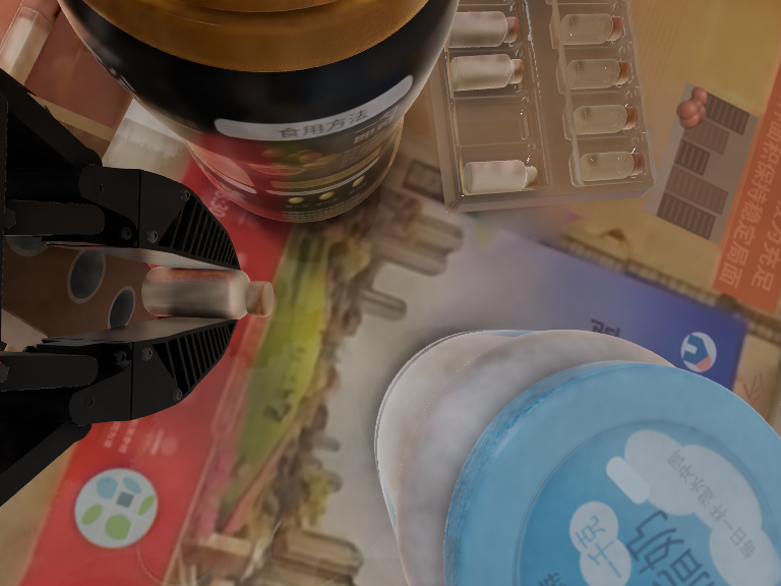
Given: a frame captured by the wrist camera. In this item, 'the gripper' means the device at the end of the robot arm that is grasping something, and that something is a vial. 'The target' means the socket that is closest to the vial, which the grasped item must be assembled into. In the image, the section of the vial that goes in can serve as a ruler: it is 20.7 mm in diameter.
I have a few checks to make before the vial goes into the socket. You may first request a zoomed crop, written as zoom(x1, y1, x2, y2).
zoom(0, 140, 330, 470)
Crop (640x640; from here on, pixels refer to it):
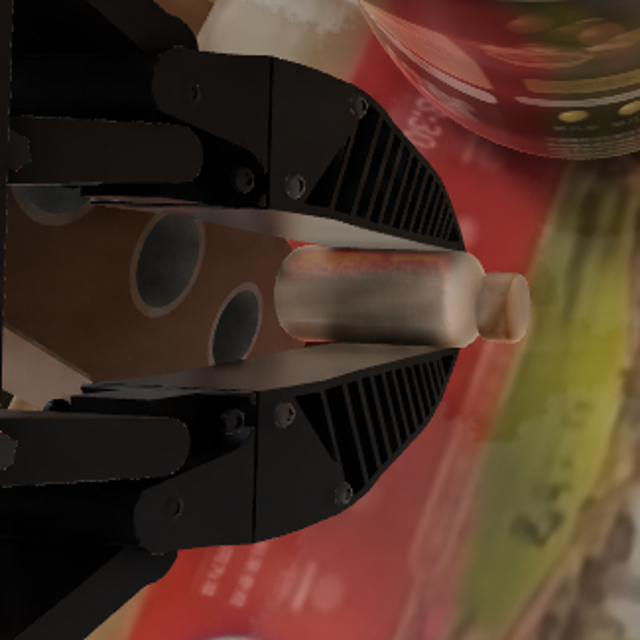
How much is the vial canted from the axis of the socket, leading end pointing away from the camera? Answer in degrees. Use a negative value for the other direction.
12
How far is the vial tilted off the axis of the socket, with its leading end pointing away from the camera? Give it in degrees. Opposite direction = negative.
12
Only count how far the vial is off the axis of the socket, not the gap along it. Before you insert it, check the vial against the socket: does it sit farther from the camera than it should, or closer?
Closer
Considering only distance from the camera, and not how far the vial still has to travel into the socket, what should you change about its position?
Move it farther from the camera
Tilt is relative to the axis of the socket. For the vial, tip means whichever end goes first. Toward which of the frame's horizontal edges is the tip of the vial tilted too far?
Toward the bottom edge
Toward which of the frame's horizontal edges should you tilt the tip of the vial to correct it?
Toward the top edge
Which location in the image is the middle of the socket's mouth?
(169, 259)
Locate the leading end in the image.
(300, 292)
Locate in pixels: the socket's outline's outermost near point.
(140, 252)
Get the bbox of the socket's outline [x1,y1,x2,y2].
[136, 211, 199, 307]
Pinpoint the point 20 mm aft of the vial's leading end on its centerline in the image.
(389, 296)
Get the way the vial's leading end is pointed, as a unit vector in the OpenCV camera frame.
[-1.00, -0.04, 0.07]
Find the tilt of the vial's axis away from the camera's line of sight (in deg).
57
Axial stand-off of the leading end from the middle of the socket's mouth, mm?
29.4 mm
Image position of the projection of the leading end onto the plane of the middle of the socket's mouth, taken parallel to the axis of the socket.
(158, 259)
